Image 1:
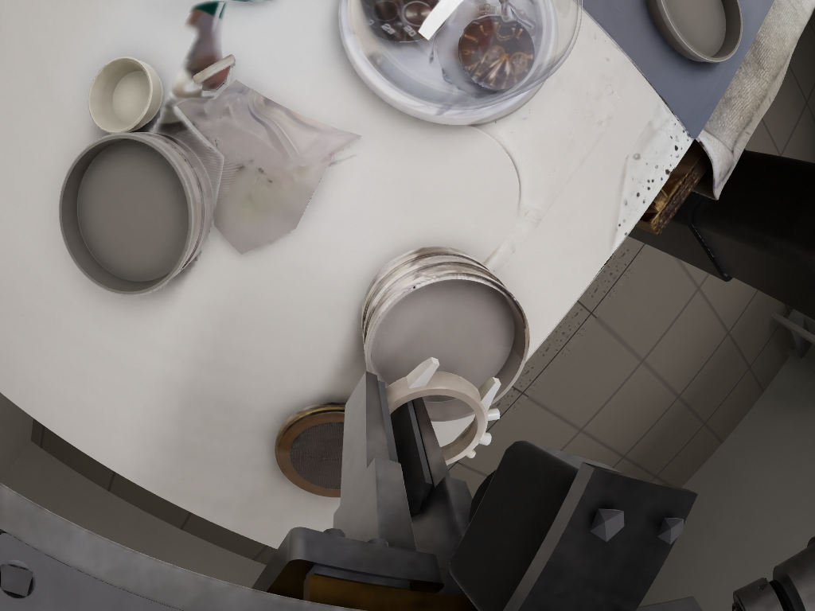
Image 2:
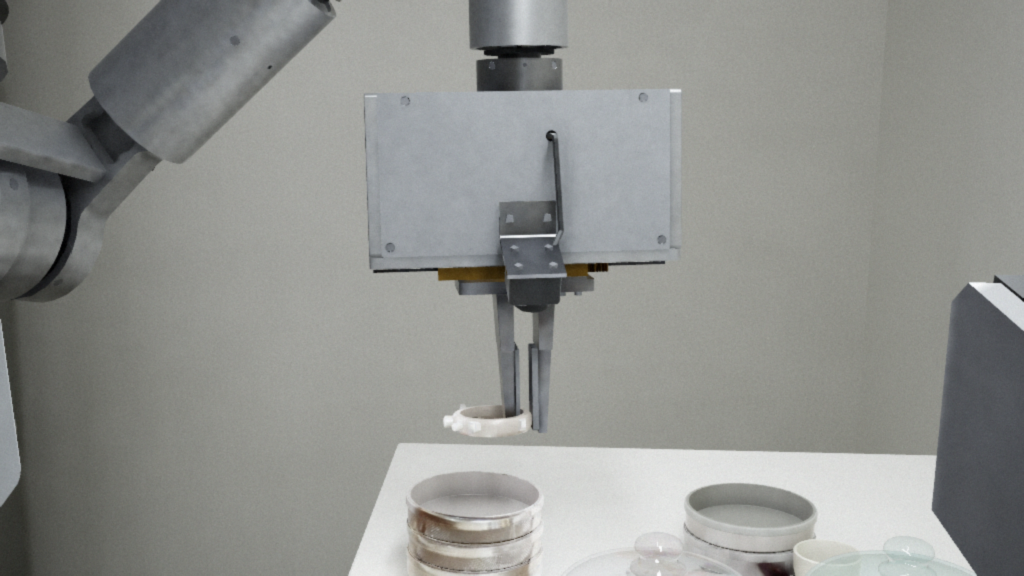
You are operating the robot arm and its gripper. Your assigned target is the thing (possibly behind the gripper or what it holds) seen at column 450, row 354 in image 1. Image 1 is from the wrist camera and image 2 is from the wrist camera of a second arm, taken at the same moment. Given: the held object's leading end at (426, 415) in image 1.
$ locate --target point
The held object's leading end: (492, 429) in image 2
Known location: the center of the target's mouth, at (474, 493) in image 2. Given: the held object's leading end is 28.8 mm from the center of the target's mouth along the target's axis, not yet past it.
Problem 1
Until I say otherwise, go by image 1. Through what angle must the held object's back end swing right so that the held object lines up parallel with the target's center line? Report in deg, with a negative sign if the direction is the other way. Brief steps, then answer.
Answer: Leading end at (426, 415)
10 mm back along its center line: (430, 435)
If it were straight, that would be at (431, 433)
The difference has a component of 1.3 px left
At about 3.06 px/mm, that's 1.3 / 3.06 = 0.4 mm
Its back end leans asin(0.4 / 10) = 2° that way, so its leading end points right
Answer: 2
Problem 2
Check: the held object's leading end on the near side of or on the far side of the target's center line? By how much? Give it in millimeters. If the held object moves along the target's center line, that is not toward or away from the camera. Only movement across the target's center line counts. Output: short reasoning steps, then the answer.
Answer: Image 1: leading end at (426, 415), target at (450, 354)
Image 2: leading end at (492, 429), target at (474, 493)
Let g be the gap along the axis, d the offset away from image 1's camera, and s the offset to the right in image 1
s ≈ -16.3 mm
In image 1 it looks 15.5 mm out along the axis: 0.53 g + 0.84 d + 0.08 s = 15.5
In image 2 it looks 31.9 mm out along the axis: 0.94 g + 0.2 d - 0.27 s = 31.9
Solving: g = 28.9 mm, d = 1.8 mm
Answer: Far side, 1.8 mm
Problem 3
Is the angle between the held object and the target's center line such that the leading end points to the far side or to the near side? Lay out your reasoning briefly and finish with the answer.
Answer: If it were straight, the held object would be seen about 39° from end-on
It's seen about 43° from end-on
Its back end leans 43 - 39 = 4° to the far side, so its leading end points to the near side
Answer: Near side
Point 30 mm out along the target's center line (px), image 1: (470, 396)
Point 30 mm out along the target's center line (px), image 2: (475, 435)
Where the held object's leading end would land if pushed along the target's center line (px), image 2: (491, 483)
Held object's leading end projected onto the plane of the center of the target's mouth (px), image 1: (414, 372)
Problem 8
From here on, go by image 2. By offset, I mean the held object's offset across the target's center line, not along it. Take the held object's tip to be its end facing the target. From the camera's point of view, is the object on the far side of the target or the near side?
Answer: The far side
